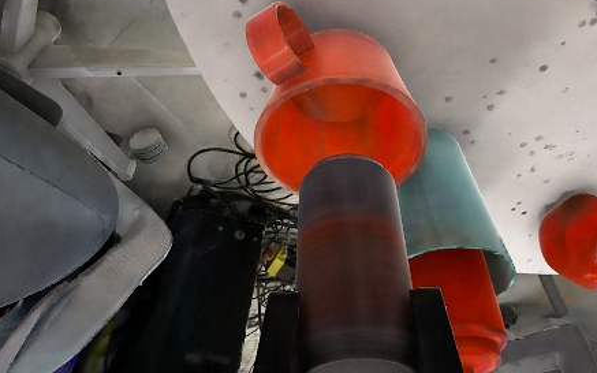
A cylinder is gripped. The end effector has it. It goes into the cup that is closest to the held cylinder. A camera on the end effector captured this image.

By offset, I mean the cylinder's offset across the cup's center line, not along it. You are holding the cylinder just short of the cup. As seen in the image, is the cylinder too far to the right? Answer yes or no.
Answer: Yes

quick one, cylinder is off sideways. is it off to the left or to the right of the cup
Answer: to the right

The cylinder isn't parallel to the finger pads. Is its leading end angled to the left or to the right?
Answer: Left

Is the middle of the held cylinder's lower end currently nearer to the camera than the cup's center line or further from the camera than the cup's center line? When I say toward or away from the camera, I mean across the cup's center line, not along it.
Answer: Nearer

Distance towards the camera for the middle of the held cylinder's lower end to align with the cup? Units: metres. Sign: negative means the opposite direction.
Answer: -0.008
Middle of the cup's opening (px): (340,149)
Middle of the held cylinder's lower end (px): (346,182)
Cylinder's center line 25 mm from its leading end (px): (351,257)
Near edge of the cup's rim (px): (336,84)
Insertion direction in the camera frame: [-0.01, -0.71, 0.70]
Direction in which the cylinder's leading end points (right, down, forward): [-0.01, -0.71, 0.71]
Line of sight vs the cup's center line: 45 deg
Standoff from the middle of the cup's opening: 0.022 m
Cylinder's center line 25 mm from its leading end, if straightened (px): (350,257)
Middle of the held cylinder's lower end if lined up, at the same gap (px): (343,199)
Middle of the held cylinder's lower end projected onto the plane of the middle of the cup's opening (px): (343,131)
